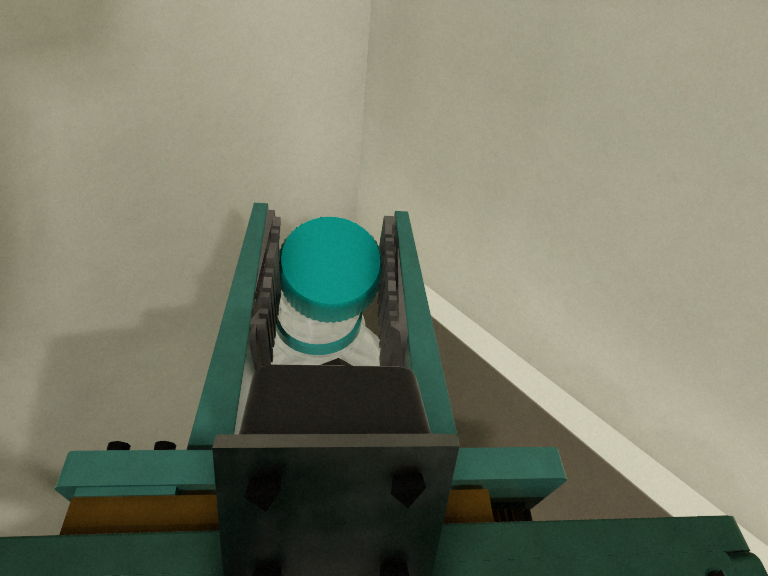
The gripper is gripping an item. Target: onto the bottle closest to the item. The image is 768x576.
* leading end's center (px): (330, 276)
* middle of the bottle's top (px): (318, 290)
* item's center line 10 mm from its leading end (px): (331, 261)
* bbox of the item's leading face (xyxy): [279, 233, 379, 323]
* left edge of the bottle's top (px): (274, 289)
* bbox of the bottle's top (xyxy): [275, 261, 361, 323]
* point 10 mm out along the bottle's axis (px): (318, 268)
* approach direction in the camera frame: [-0.10, 0.69, 0.72]
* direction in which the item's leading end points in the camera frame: [-0.13, 0.41, 0.90]

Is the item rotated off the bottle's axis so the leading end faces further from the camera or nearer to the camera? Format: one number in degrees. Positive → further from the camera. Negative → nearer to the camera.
19.3
